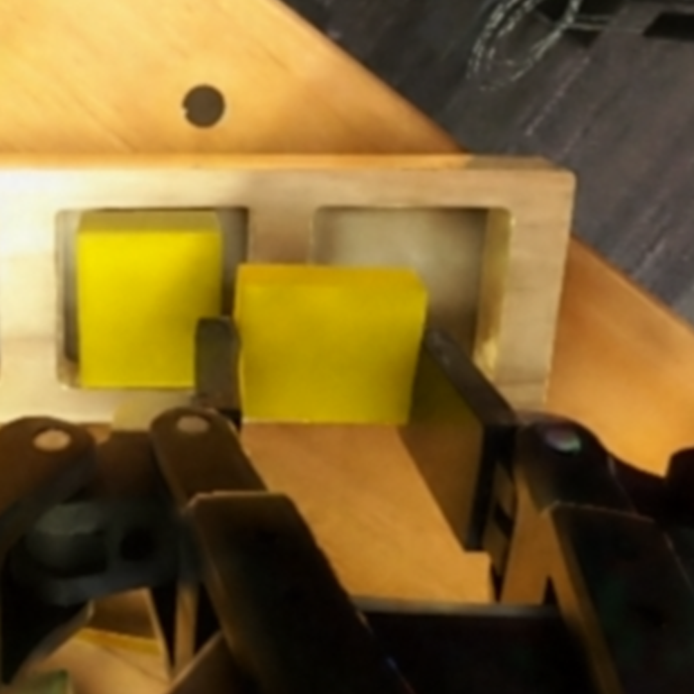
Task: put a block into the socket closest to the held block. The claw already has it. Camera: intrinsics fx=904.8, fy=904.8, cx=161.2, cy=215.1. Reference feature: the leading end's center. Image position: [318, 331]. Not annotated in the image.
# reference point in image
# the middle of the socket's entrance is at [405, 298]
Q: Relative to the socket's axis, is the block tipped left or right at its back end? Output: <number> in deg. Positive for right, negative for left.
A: -2
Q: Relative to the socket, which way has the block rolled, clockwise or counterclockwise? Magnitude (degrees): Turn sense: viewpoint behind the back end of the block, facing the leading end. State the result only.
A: 1° clockwise
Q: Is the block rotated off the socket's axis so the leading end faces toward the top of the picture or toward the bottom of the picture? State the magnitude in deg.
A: 4° up
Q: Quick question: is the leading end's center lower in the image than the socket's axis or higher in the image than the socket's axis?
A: lower
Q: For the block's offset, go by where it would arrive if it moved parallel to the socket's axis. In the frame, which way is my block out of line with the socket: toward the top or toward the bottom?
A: bottom
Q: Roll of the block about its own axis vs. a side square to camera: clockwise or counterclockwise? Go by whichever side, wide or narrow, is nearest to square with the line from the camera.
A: clockwise
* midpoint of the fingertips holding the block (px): [315, 363]
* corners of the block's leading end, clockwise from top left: [235, 262], [413, 267], [398, 396], [228, 391]
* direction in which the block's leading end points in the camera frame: [0.01, -0.31, 0.95]
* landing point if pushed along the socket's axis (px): [304, 304]
